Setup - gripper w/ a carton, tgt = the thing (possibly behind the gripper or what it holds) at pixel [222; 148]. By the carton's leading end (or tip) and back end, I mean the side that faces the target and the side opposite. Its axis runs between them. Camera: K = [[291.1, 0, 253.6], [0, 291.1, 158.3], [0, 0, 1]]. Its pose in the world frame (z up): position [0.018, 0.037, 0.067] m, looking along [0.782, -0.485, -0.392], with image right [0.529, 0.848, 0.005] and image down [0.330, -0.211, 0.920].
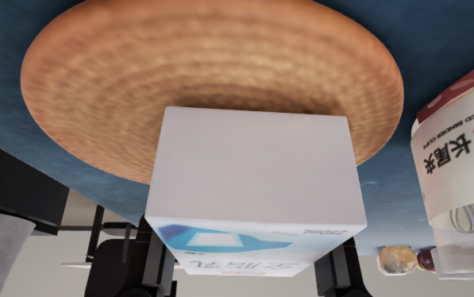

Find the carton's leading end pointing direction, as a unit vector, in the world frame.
[0.10, -0.06, -0.99]
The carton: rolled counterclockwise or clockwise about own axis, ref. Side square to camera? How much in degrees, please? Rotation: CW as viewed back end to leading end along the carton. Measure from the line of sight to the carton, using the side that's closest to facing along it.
4° clockwise
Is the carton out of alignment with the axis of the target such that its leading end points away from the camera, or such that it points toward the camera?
Away
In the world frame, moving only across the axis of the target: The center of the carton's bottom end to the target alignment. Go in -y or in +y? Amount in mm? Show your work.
Move right ≈ -12.6 mm, along [0.58, 0.81, 0.00]
Move away from the camera ≈ -14.7 mm, along [0.81, -0.58, 0.00]
y: -12.6 × 0.81 + -14.7 × -0.58 = -1.7 mm
So: 1.7 mm -y
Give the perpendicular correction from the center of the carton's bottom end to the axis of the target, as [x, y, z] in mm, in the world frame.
[-19.3, -1.6, 0.0]
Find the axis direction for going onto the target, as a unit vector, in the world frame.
[0.00, 0.00, -1.00]
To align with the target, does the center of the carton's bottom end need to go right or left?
Left
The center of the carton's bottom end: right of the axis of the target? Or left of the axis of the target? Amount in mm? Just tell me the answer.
12.6 mm right
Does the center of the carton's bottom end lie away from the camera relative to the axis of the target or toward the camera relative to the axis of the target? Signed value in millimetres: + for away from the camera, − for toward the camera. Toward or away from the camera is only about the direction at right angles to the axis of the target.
14.7
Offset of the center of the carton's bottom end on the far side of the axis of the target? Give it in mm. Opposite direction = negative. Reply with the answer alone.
14.7
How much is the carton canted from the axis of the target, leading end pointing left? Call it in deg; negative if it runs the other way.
-1
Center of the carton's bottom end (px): [247, 177]
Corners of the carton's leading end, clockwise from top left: [165, 104], [347, 115], [289, 214], [193, 211]
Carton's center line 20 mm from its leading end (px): [247, 215]
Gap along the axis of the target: 9.2 mm
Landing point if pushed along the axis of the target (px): [248, 160]
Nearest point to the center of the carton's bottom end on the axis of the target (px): [221, 166]
